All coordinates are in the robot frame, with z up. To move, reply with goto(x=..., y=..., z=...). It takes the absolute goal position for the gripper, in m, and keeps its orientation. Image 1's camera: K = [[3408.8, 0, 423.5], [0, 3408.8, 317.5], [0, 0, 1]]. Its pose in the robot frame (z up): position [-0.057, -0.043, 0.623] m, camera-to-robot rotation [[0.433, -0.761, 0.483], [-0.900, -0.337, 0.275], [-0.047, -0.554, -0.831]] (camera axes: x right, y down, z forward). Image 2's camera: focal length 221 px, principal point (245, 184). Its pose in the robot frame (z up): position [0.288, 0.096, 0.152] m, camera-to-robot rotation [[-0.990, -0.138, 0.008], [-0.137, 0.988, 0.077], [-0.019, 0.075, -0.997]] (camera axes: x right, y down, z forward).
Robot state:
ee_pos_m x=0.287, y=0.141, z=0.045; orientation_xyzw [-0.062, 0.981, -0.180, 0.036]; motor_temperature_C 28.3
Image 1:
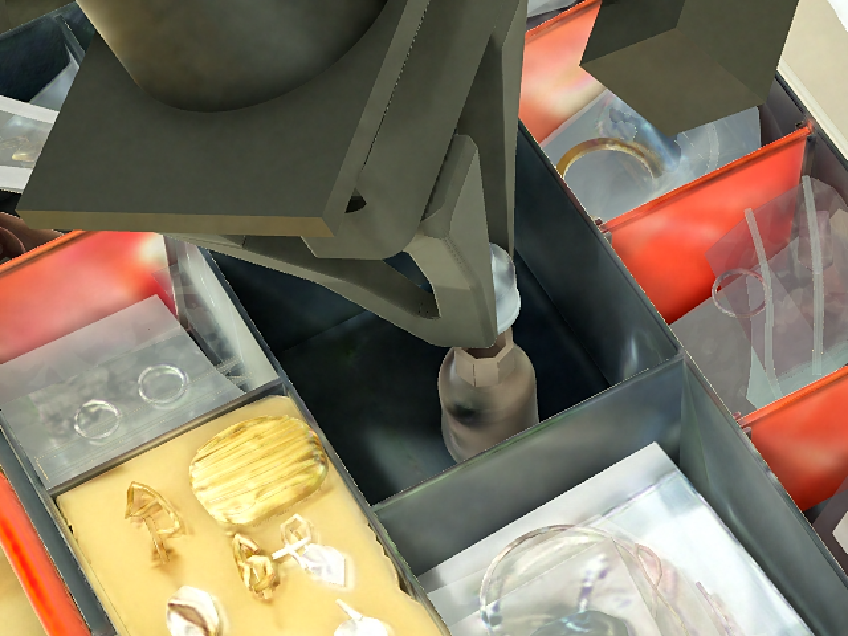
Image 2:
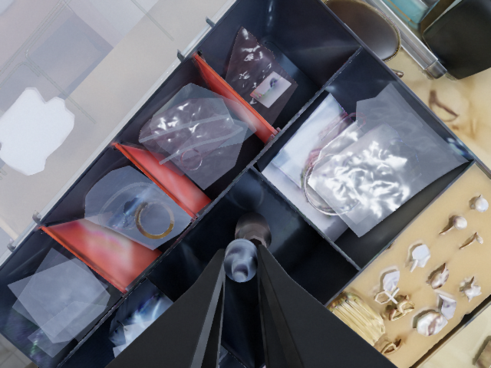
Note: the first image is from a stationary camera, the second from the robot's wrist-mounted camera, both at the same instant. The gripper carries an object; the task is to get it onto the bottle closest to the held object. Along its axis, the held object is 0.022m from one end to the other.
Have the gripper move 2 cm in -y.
goto(x=0.287, y=0.121, z=0.045)
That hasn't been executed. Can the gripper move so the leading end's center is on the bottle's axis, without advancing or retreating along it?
goto(x=0.281, y=0.137, z=0.045)
